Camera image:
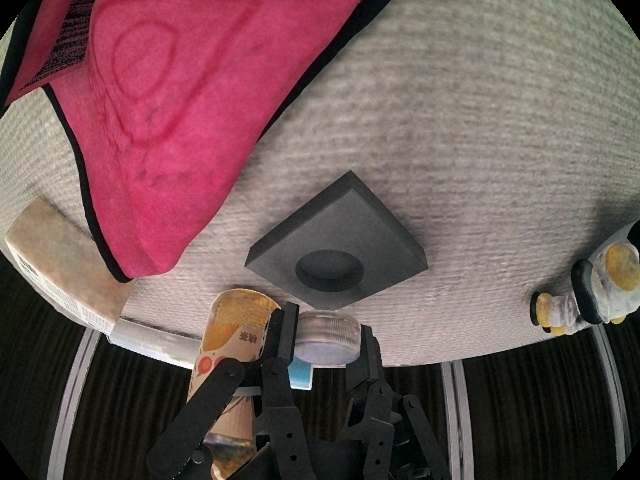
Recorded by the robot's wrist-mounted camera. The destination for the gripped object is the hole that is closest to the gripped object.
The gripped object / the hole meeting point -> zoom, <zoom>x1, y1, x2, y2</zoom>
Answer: <zoom>220, 170, 420, 370</zoom>
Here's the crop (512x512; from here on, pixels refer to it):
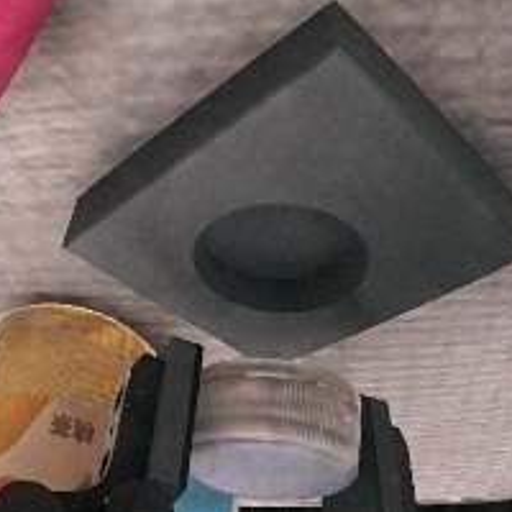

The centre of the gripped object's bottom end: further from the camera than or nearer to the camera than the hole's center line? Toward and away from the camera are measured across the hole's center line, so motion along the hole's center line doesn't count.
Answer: Further

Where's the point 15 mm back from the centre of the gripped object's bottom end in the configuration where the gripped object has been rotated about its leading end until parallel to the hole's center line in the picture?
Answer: (267, 463)

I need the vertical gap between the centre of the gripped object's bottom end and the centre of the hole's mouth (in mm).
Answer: 27.8 mm

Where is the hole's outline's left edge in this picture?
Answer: (192, 258)

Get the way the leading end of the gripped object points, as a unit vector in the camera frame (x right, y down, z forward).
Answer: [0.09, -0.70, 0.71]

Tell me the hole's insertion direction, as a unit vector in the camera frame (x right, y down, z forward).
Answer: [0.07, -0.71, 0.70]

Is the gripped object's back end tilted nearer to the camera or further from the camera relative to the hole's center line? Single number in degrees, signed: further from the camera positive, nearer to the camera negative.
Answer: 0

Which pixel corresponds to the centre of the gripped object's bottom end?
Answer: (270, 401)

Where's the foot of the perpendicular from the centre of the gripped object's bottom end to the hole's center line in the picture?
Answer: (274, 370)

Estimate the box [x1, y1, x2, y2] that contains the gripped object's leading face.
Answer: [182, 357, 360, 435]

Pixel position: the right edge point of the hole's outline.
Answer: (369, 268)

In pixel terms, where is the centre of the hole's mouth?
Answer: (280, 264)

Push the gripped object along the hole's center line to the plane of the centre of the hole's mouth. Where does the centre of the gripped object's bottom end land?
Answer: (277, 300)

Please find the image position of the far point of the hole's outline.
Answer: (278, 312)

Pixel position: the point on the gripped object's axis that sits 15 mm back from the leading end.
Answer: (265, 462)
